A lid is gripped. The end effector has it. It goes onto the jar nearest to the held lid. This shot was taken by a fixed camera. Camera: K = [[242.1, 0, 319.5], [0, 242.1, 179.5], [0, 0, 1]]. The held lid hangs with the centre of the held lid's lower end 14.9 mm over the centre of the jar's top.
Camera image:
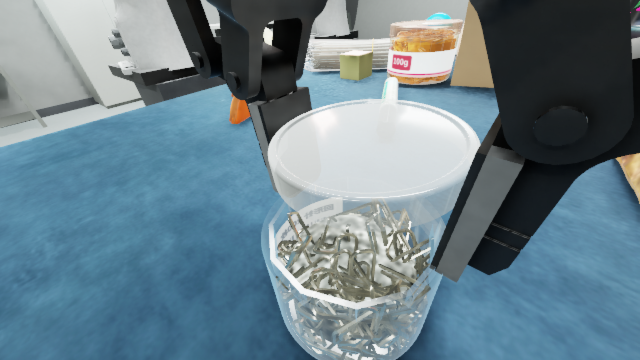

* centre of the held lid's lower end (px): [365, 159]
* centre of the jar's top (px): [350, 224]
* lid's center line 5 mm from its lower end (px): [365, 145]
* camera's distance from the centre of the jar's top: 7.5 cm
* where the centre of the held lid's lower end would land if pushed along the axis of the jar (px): [363, 197]
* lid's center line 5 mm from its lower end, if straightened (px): [366, 145]
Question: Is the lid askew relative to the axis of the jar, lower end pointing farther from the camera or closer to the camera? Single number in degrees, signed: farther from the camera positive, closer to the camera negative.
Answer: 2
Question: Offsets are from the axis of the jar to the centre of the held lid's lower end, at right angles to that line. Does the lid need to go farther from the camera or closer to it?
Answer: Closer to the camera, by 13 mm.
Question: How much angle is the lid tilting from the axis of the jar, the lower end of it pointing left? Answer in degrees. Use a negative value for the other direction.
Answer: -2
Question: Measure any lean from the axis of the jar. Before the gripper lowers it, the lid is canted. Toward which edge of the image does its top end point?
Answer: Left
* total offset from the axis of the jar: 14 mm
